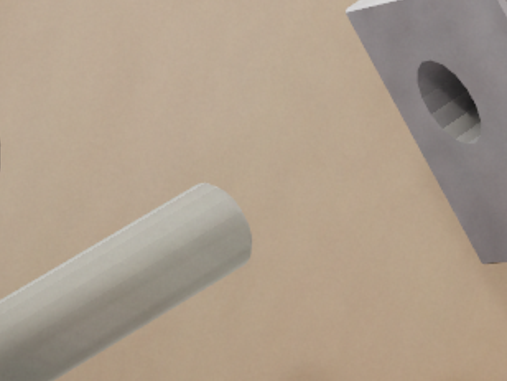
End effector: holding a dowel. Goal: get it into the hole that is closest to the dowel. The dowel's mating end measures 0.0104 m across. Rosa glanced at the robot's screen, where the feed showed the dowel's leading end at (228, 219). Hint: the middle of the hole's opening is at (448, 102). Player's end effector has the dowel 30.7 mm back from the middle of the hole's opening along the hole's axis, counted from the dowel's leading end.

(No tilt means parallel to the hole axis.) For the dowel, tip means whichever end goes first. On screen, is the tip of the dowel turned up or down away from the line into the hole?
down
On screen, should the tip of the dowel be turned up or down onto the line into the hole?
up
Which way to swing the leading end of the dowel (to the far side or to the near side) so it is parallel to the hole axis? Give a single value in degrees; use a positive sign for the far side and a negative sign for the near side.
-1.9
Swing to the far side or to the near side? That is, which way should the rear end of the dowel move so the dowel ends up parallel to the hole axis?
Far side
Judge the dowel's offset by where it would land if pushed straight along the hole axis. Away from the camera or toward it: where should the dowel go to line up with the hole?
Toward it
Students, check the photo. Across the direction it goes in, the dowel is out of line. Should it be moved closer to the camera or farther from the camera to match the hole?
Closer
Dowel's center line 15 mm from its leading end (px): (124, 282)
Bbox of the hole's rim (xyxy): [417, 60, 481, 144]
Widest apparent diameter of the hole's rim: 94 px
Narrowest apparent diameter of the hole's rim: 43 px
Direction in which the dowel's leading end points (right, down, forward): [0.75, -0.43, 0.50]
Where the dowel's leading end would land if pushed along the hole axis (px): (428, 87)
